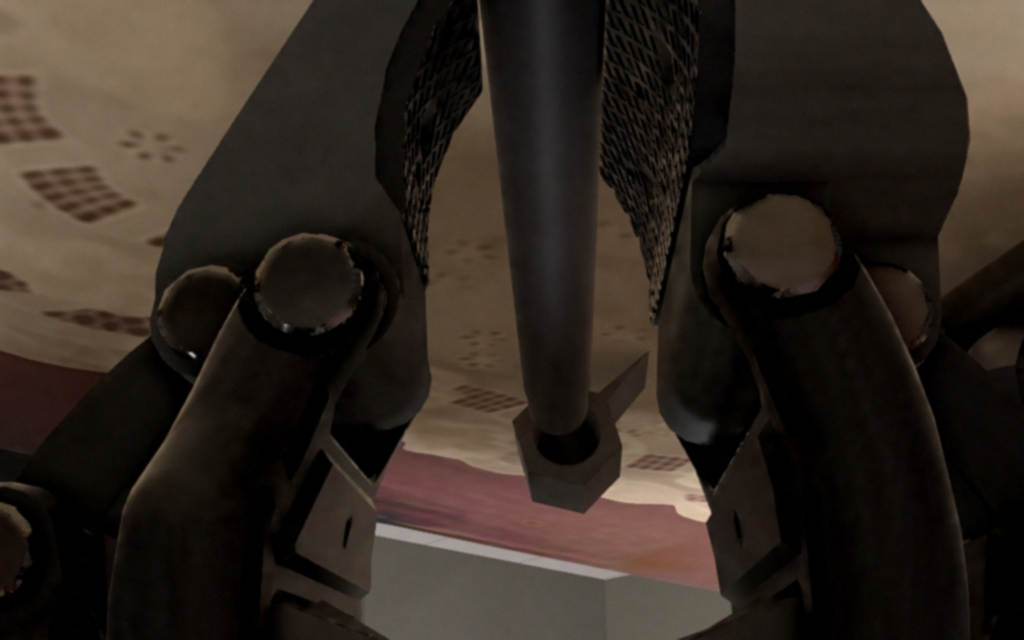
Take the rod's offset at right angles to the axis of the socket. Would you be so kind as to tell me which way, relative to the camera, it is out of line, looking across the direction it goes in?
Toward the camera
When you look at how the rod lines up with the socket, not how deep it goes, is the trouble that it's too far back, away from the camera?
No
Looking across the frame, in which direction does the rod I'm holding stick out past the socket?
To the left.
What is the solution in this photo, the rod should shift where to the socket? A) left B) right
B
